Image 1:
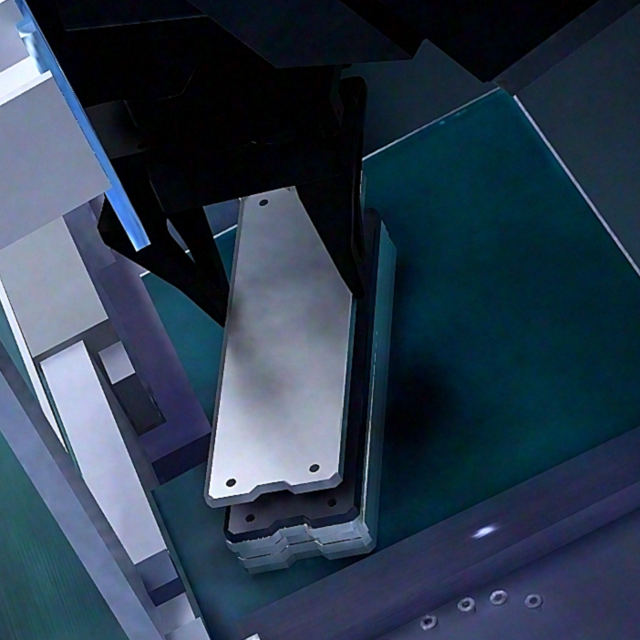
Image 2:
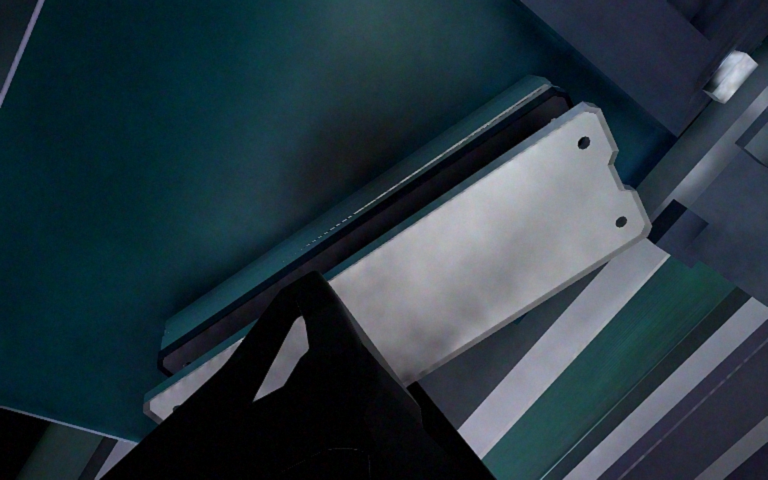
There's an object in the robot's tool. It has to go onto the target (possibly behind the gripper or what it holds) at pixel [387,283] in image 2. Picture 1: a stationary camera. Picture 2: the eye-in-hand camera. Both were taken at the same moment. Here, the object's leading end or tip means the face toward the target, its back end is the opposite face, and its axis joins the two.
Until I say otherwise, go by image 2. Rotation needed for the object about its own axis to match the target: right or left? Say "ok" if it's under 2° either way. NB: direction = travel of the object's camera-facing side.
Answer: ok
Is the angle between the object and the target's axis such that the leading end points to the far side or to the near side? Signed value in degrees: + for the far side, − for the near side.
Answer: 2
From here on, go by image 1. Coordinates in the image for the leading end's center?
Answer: (290, 333)
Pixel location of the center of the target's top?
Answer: (304, 365)
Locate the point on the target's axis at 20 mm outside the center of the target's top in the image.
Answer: (286, 329)
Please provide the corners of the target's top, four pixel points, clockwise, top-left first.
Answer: (258, 235), (379, 207), (356, 513), (222, 539)
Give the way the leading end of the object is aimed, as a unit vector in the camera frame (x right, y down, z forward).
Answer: [0.37, 0.66, 0.66]
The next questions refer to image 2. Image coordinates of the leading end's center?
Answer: (396, 311)
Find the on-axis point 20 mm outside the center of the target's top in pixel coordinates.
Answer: (398, 316)
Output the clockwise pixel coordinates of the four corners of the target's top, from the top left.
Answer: (150, 362), (564, 83), (620, 205), (248, 439)
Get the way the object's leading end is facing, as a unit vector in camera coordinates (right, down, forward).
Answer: [-0.18, -0.45, 0.87]
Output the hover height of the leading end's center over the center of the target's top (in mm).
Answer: 17.9 mm
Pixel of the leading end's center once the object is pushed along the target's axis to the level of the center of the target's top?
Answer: (386, 281)
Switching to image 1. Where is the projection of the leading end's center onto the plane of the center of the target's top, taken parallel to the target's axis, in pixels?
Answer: (306, 365)
